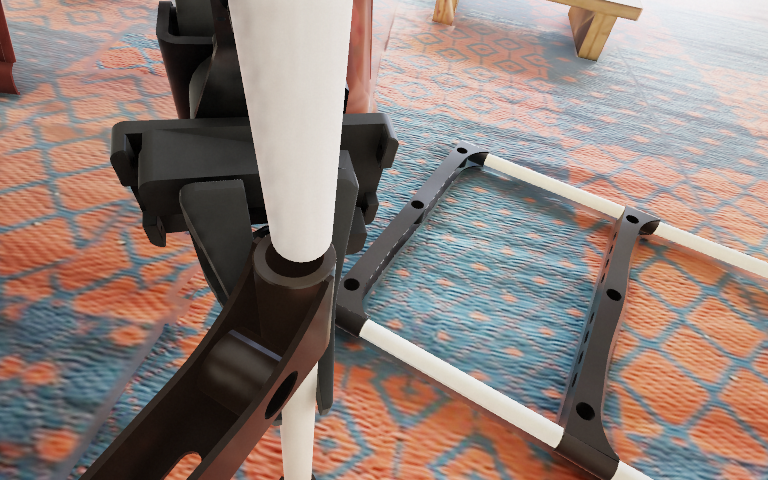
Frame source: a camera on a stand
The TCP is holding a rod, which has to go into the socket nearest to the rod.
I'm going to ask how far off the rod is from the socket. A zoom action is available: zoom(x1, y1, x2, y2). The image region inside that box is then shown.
zoom(150, 0, 540, 390)
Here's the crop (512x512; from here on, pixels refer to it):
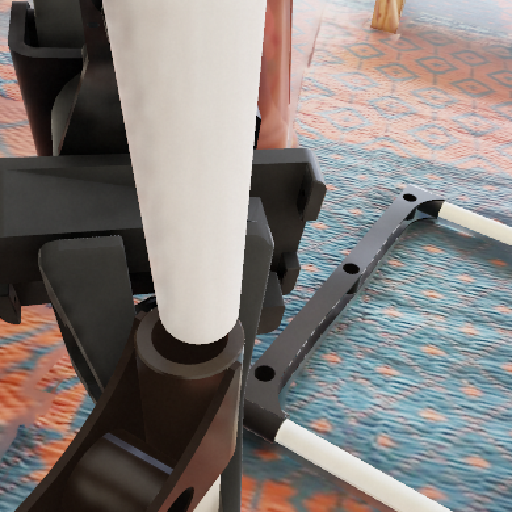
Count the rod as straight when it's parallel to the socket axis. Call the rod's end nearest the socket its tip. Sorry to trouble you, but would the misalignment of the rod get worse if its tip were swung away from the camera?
Yes
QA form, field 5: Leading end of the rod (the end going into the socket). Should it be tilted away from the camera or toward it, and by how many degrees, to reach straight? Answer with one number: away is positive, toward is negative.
-17.4°
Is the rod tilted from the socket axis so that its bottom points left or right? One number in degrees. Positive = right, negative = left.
+1.5
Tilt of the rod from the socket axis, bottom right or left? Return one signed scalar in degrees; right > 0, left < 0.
+1.5
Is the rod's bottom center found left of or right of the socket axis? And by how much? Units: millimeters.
right, 1.5 mm
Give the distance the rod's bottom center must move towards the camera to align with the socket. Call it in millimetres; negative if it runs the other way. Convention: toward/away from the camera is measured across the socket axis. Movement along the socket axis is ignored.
-0.4
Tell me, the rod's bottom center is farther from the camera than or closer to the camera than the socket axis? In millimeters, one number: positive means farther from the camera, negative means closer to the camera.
-0.4
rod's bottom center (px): (199, 308)
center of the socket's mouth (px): (190, 335)
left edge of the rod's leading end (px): (158, 308)
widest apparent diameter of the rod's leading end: 80 px
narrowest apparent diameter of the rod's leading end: 70 px
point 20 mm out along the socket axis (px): (189, 248)
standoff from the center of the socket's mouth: 7.4 mm
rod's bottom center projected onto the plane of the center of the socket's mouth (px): (199, 336)
